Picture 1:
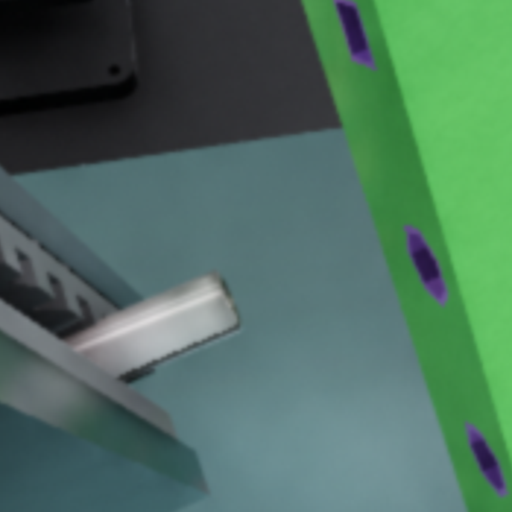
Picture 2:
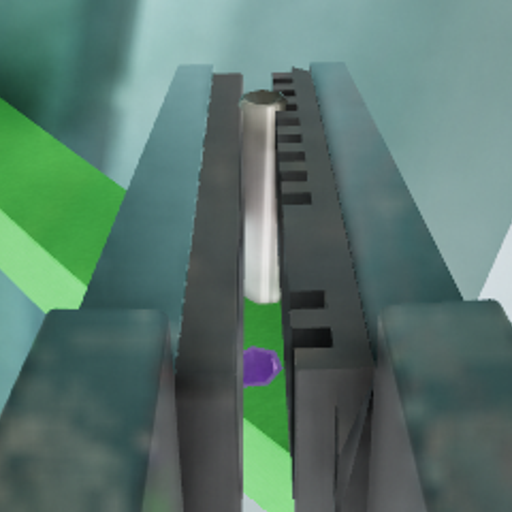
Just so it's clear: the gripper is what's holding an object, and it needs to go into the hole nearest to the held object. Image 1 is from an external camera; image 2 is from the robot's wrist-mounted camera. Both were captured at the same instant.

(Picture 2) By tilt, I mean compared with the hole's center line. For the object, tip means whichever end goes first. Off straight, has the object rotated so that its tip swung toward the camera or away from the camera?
Toward the camera
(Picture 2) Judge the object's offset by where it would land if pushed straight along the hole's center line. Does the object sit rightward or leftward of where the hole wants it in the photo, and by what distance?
Rightward, 2.4 mm
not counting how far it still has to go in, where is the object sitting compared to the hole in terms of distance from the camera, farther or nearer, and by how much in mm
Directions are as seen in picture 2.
nearer, 2.5 mm
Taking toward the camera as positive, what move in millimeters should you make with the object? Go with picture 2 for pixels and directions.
-2.5 mm
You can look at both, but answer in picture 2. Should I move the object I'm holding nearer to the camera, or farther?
I should move it farther.
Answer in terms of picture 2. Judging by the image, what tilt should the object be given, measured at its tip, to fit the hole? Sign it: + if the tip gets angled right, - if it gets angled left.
6°
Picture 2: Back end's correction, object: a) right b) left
b
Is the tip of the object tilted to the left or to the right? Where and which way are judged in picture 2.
The tip is tilted to the left.
